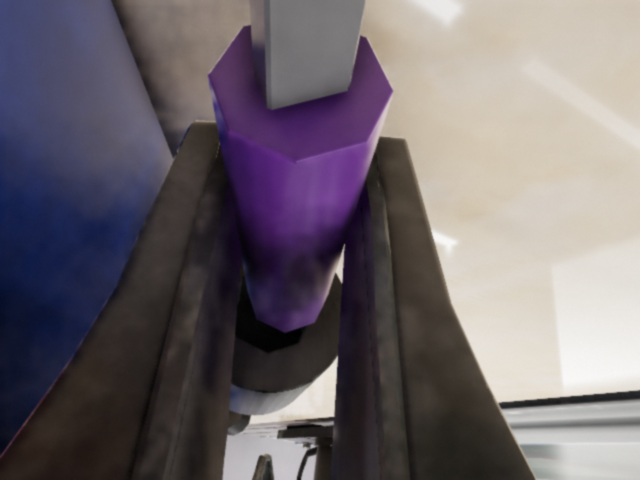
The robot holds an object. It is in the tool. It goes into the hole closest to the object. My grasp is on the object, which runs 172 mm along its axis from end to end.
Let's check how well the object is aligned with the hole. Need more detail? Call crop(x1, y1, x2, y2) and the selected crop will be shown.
crop(140, 140, 420, 420)
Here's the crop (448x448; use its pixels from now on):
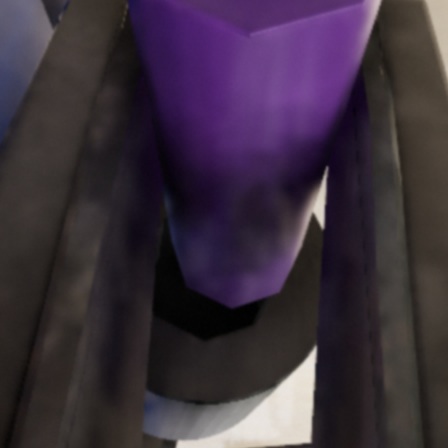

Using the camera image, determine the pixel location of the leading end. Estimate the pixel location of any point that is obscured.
[236, 245]

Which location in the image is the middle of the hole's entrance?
[209, 270]

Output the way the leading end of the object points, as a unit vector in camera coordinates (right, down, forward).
[-0.08, 0.38, 0.92]

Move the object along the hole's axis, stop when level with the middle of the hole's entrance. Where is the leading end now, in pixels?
[231, 256]

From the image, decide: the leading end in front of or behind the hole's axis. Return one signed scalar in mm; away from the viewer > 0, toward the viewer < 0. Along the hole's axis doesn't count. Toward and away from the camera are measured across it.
2.6

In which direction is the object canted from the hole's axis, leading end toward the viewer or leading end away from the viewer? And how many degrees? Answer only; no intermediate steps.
away, 4 degrees

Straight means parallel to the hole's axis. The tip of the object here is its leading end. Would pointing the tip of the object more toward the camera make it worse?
No

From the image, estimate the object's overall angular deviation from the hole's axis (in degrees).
6 degrees
